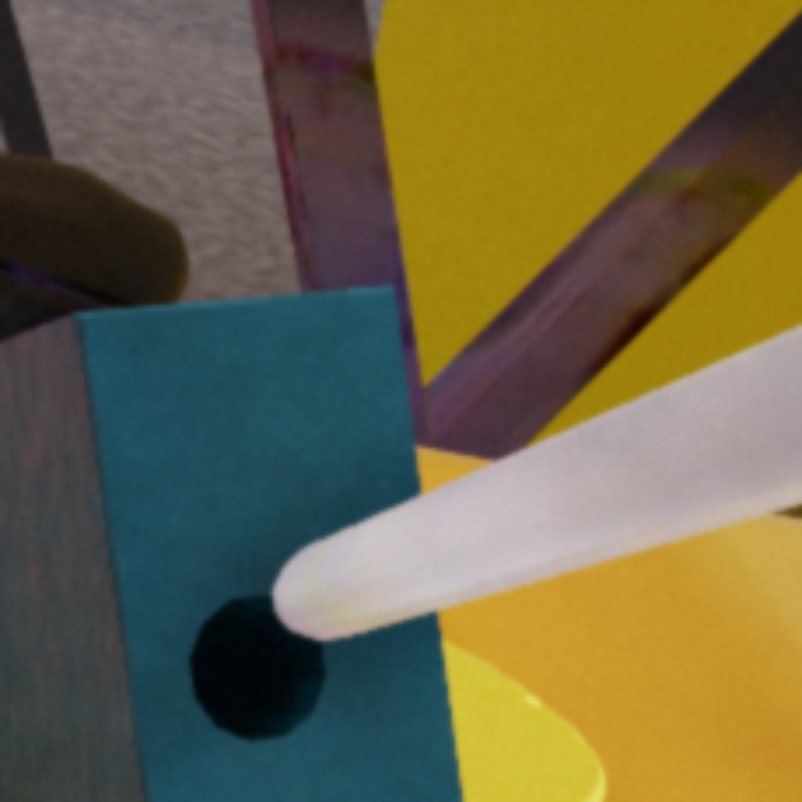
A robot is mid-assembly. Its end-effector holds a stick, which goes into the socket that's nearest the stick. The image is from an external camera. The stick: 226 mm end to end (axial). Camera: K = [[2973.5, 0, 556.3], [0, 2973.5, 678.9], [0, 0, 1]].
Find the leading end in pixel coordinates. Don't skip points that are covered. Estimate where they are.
[303, 600]
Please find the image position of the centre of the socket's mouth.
[258, 668]
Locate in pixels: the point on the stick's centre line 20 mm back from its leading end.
[454, 544]
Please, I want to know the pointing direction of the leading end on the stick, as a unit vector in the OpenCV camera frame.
[-0.42, 0.10, 0.90]
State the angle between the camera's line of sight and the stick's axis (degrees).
21.6
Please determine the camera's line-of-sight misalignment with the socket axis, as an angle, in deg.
22.4
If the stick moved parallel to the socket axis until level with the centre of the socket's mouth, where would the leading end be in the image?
[298, 601]
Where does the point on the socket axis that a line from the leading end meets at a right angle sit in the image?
[262, 667]
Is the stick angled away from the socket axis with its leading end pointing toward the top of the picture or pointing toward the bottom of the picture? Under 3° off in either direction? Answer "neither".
down
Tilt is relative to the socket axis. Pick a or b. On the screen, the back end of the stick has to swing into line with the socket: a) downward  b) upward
a
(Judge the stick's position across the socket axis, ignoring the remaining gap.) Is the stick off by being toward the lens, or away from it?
Away from the lens, 2.6 mm.
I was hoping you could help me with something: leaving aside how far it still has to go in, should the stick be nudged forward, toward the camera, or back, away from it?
forward
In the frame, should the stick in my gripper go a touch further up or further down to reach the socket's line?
down
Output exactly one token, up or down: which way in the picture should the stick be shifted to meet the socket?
down
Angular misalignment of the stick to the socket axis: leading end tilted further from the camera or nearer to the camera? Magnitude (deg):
2.4° further
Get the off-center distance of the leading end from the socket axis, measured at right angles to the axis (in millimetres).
4.2
